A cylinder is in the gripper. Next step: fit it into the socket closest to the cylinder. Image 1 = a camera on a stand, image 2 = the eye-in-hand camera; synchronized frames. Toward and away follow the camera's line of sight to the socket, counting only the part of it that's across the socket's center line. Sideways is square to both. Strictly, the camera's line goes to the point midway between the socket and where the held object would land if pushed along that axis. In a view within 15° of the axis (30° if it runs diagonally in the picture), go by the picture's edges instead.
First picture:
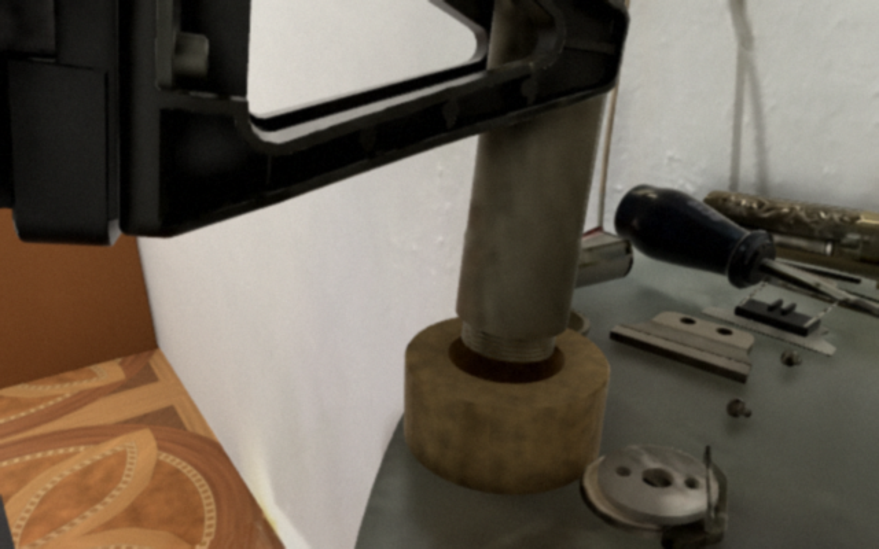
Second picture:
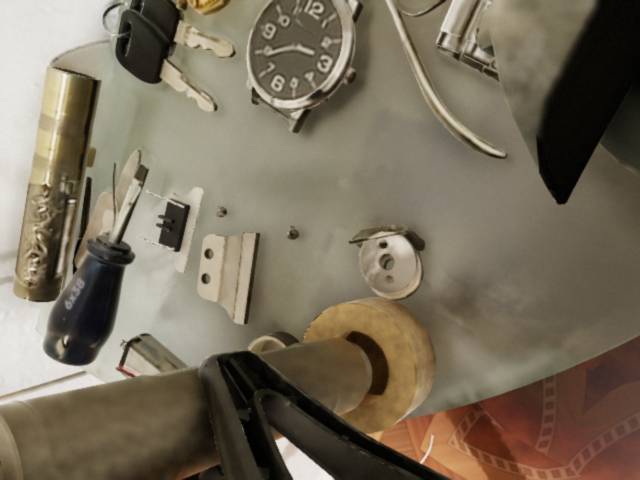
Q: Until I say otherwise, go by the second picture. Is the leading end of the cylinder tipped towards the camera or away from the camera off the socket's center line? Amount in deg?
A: towards, 4.3 degrees
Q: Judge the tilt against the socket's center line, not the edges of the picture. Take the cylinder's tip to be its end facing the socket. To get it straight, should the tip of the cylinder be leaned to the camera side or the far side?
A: Lean it 4.3° to the far side.
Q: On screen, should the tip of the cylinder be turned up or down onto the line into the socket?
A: up
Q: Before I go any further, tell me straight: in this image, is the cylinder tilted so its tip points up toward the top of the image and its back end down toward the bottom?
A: No
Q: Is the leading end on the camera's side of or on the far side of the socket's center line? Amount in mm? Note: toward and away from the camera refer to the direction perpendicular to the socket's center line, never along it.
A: far side, 1.9 mm
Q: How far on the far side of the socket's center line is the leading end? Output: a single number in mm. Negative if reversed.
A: 1.9
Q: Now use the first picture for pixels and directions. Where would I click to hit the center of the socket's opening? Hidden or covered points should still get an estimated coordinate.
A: [506, 354]
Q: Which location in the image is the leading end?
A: [506, 344]
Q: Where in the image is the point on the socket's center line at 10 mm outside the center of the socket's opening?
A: [509, 309]
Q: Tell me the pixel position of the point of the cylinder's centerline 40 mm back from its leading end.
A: [536, 150]
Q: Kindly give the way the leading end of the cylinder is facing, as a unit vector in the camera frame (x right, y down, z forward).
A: [-0.11, 0.95, 0.28]
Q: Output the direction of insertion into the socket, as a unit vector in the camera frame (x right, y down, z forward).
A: [-0.03, 0.94, 0.35]
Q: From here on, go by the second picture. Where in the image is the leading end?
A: [347, 370]
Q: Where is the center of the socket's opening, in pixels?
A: [354, 368]
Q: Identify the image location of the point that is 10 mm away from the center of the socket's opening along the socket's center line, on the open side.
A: [339, 375]
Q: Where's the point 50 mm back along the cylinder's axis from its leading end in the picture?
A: [234, 405]
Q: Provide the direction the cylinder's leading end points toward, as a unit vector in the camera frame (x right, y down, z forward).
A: [0.59, 0.02, 0.81]
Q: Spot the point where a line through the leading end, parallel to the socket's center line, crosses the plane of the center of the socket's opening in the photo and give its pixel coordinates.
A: [349, 370]
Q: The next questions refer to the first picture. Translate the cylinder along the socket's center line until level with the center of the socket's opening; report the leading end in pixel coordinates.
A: [506, 349]
